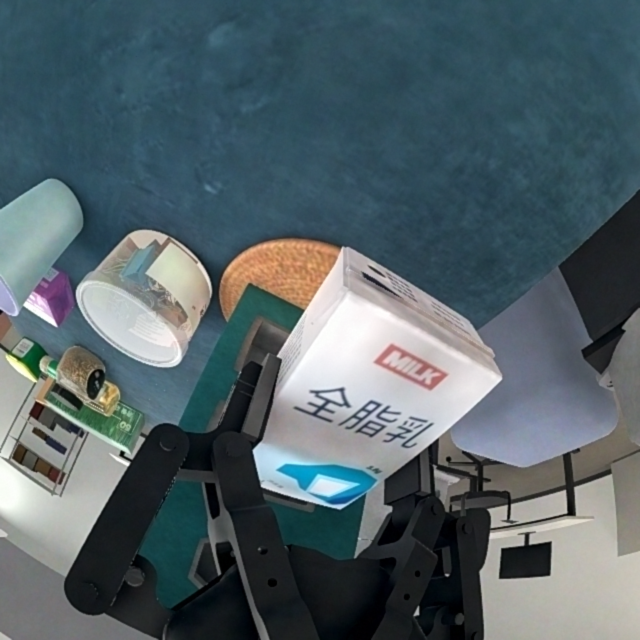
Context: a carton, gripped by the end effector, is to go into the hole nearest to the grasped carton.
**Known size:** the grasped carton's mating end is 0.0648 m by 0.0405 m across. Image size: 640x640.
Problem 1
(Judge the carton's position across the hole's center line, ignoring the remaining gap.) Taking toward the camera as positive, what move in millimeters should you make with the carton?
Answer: 4.2 mm
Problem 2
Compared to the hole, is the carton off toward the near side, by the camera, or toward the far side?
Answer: Toward the far side, 4.2 mm.
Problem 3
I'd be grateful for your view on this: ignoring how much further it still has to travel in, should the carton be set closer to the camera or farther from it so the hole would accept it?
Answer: closer
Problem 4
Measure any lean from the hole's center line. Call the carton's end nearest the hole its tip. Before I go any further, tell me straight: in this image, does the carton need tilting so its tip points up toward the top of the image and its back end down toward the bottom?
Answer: Yes
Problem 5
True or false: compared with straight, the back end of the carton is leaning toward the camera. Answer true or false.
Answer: false
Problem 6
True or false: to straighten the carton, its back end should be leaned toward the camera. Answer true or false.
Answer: true
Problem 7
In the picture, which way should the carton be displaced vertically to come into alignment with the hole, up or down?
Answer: Up
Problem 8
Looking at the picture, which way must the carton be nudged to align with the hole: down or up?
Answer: Up
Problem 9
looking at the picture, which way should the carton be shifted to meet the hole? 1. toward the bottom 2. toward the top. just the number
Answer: 2
